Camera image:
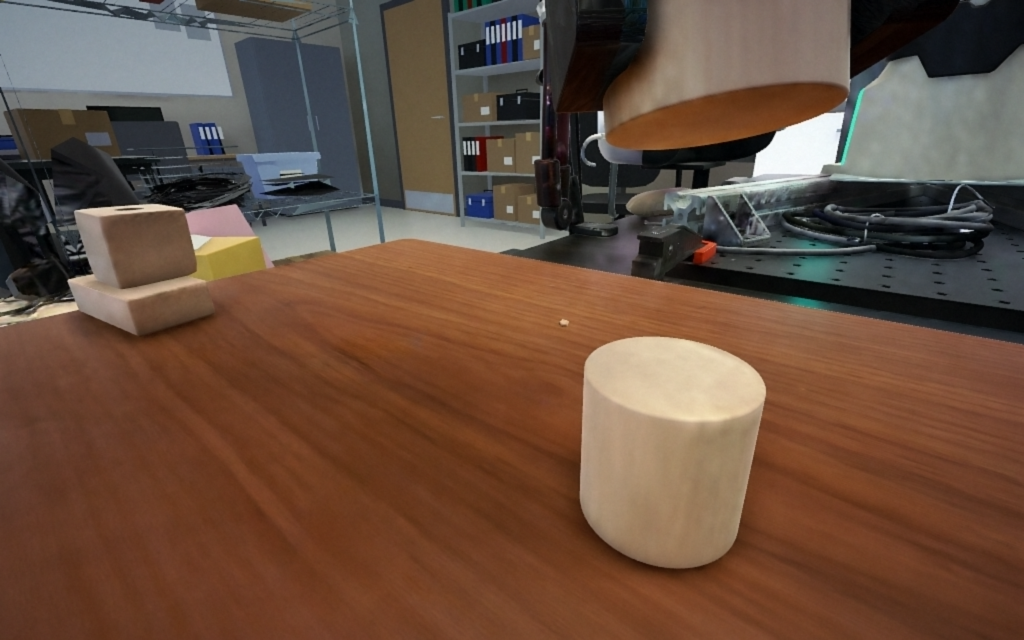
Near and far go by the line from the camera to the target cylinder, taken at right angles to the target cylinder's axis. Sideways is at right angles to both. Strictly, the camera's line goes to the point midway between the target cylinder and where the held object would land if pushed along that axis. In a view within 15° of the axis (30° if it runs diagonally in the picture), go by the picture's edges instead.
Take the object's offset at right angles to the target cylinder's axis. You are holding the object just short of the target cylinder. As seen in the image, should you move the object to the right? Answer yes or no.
No
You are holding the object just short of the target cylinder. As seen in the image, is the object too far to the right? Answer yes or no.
Yes
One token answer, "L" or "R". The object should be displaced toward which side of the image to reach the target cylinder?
L
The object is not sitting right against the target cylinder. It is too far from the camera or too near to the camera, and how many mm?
Too near to the camera, by 2.2 mm.
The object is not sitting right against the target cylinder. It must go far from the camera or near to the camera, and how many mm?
Far from the camera, by 2.2 mm.
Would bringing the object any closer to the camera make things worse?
Yes
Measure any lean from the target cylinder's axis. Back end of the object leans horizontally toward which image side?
Left
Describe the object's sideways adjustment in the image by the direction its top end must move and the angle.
Right, 8°
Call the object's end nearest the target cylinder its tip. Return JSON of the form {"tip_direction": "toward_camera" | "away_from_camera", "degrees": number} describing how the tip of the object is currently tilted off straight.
{"tip_direction": "toward_camera", "degrees": 11}
